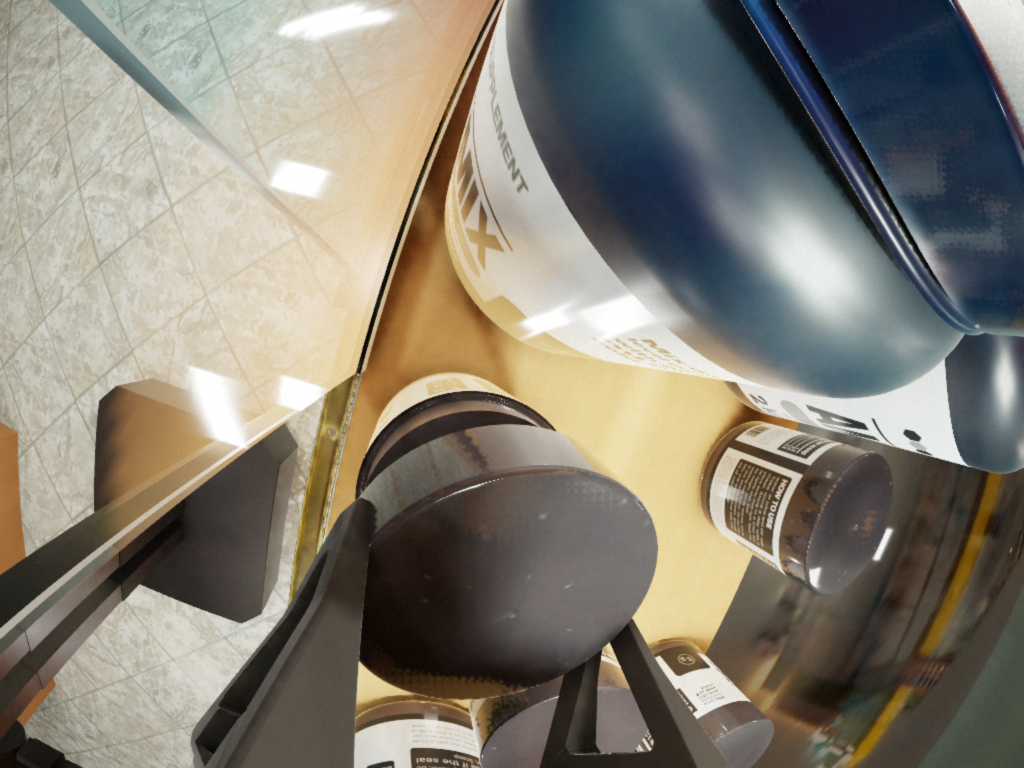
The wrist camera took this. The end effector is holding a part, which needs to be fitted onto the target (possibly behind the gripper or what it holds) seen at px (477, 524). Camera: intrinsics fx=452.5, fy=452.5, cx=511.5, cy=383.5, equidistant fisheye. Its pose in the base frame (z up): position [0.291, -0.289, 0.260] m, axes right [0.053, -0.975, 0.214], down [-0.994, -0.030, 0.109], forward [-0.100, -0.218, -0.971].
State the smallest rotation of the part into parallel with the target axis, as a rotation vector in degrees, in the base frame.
[-6, 13, 0]

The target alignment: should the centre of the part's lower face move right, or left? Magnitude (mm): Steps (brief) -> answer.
Leading end at [489, 557], target at [477, 524]
Gap along the axis ≈ 23.2 mm
Pushed straight on, it lands at [478, 527]
Its miss has a component of 0.3 px right
Scale that way ≈ 2.78 px/mm
Offset = 0.3 / 2.78 = 0.1 mm
So: left, 0.1 mm

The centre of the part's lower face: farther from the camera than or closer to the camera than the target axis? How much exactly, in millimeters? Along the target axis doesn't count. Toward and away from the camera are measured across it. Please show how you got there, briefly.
Leading end at [489, 557], target at [477, 524]
Gap along the axis ≈ 23.2 mm
Pushed straight on, it lands at [478, 527]
Its miss has a component of 3.0 px farther from the camera
Scale that way ≈ 2.49 px/mm
Offset = 3.0 / 2.49 = 1.2 mm
So: farther, 1.2 mm

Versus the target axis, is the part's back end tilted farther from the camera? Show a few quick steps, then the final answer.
If it were straight, the part would be seen about 30° from end-on
It's seen about 44° from end-on
Its back end leans 44 - 30 = 14° farther from the camera, so its leading end points closer to the camera
So: yes

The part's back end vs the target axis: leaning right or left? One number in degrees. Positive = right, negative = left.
1

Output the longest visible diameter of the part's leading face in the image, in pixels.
289 px

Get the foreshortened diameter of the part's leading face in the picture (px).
214 px

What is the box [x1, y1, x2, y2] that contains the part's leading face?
[339, 423, 621, 648]

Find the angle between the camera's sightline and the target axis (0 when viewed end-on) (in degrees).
25°

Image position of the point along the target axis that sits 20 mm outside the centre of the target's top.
[486, 549]

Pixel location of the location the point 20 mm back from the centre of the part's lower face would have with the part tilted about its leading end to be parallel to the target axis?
[501, 590]
